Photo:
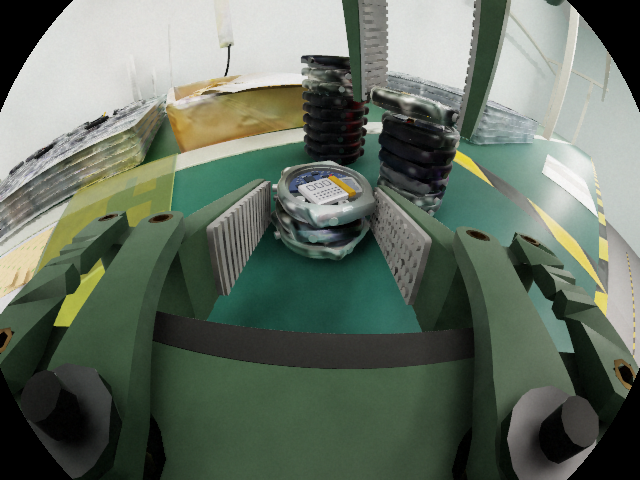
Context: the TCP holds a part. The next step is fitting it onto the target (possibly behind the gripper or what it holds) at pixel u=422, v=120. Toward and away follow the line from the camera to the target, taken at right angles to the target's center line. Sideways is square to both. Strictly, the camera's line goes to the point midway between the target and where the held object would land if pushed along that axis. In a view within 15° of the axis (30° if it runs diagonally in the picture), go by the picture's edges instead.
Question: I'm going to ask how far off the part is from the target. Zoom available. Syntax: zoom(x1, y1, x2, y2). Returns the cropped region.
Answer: zoom(350, 0, 540, 190)
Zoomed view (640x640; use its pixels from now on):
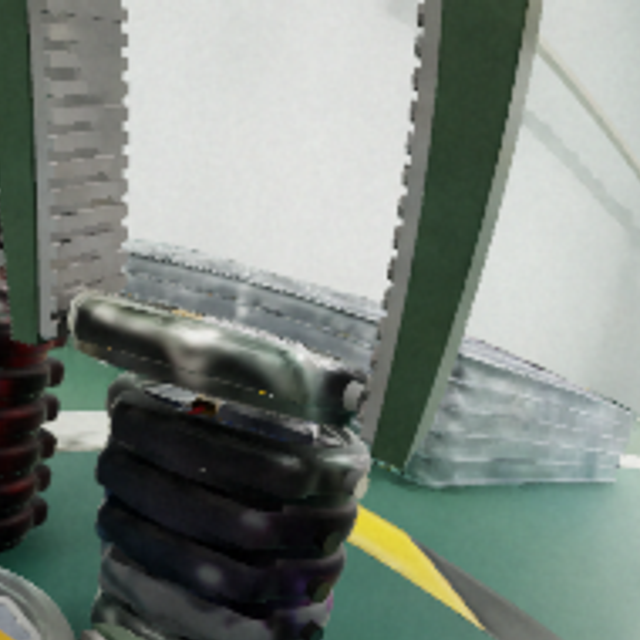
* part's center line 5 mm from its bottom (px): (219, 351)
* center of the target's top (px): (245, 405)
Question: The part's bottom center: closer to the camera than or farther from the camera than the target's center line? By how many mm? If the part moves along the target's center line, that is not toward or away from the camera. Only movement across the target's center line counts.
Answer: Can't tell exactly from this view: probably between 14.0 mm closer and 2.0 mm closer. I'd look again from closer, or from another side.
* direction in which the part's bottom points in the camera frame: [-0.10, 0.76, 0.65]
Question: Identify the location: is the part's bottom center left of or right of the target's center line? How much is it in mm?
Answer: 5.9 mm left
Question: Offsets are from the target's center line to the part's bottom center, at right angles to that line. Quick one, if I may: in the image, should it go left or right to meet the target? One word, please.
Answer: right
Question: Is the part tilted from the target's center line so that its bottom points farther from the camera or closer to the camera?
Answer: closer
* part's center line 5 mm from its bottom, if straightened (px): (218, 351)
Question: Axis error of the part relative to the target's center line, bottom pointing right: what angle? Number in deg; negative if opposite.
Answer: -1
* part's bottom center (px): (212, 382)
